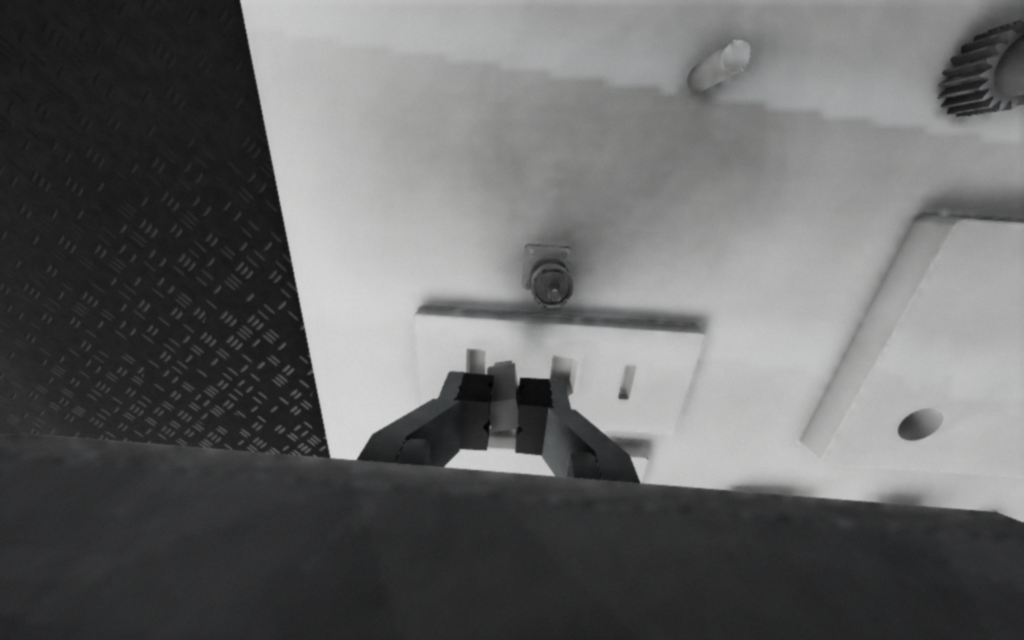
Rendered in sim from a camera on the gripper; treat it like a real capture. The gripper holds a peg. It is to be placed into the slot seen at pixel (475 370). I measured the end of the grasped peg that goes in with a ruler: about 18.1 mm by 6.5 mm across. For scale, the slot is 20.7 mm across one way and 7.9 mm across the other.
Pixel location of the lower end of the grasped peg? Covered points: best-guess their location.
[507, 384]
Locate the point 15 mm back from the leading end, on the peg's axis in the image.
[505, 400]
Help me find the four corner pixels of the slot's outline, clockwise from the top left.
[466, 348], [485, 349], [484, 391], [465, 390]
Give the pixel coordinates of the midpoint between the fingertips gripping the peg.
[506, 390]
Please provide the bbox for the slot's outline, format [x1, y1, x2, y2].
[465, 348, 485, 391]
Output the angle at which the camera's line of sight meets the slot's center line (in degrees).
32
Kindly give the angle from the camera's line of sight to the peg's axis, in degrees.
21
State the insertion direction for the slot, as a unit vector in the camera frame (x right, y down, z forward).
[0.02, -0.38, 0.92]
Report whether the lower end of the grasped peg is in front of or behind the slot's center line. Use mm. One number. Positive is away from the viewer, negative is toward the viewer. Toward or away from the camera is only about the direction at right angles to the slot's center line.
-5.5
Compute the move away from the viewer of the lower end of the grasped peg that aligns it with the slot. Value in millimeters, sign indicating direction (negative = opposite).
+5.5
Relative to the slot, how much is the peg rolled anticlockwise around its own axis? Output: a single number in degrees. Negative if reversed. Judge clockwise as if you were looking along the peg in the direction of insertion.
+13
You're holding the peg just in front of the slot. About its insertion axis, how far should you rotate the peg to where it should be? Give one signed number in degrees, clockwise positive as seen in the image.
+13°
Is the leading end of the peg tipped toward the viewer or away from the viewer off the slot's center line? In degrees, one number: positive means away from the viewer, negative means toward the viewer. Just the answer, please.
+13
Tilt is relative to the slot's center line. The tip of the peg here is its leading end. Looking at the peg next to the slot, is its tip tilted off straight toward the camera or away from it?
Its tip is tilted off away from the camera.
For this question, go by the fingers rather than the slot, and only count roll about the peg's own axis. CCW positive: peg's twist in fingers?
+13°
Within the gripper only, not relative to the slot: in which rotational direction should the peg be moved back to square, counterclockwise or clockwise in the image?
Clockwise
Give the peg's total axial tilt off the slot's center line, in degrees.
13
